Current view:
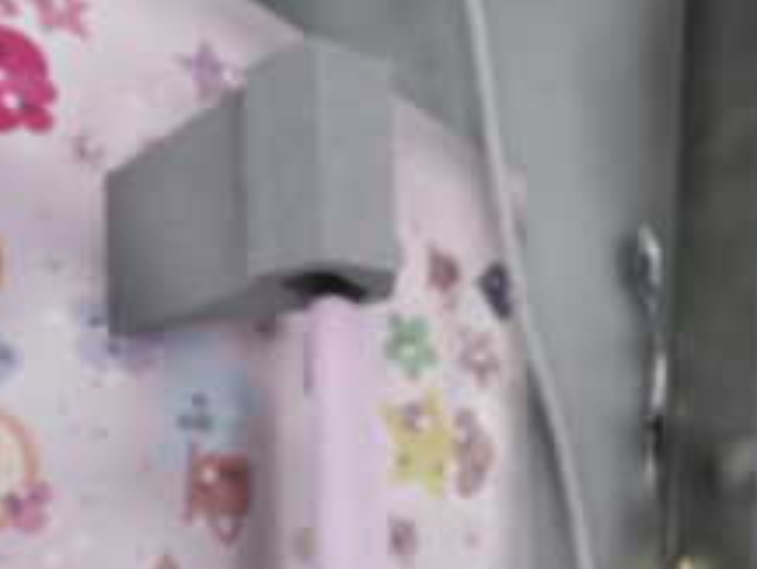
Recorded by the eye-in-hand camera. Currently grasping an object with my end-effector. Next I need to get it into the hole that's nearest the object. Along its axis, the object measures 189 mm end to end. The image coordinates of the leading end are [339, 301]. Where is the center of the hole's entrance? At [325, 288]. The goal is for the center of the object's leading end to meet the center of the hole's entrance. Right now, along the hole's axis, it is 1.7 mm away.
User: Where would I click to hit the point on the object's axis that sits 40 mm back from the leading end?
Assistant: [344, 507]
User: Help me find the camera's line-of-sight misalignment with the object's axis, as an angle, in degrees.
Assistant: 72°
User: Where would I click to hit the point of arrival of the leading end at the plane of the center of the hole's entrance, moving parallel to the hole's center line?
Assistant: [339, 293]
